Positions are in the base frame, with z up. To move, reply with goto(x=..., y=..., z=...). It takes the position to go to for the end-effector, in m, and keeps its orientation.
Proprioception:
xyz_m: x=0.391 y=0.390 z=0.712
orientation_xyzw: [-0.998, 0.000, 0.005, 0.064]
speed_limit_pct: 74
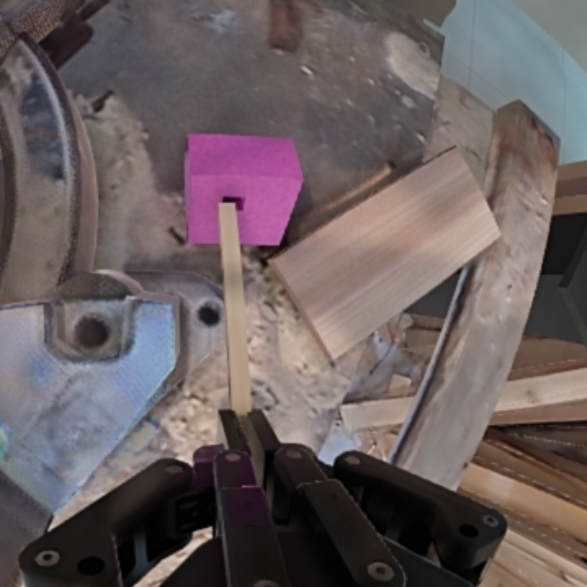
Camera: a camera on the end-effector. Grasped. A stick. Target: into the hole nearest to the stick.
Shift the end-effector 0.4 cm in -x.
goto(x=0.387, y=0.390, z=0.712)
